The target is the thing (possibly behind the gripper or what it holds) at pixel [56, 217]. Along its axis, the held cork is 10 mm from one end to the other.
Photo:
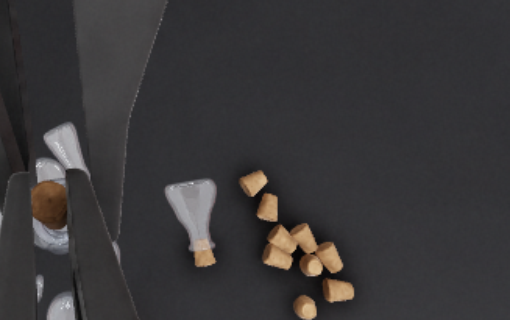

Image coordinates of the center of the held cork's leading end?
[56, 217]

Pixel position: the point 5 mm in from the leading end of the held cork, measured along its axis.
[52, 209]

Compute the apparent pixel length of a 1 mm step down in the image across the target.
5.4

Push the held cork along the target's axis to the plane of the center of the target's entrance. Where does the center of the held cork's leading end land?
[59, 216]

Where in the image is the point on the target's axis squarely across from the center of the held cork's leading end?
[53, 218]

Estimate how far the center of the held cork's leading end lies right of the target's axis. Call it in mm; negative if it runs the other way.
+0.6

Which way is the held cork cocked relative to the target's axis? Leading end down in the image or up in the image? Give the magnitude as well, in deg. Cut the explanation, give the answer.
down, 18.0°

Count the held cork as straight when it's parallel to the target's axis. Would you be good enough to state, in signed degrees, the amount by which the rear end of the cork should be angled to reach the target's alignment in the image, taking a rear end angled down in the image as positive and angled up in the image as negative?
+18.0°

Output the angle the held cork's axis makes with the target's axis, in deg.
18.1°
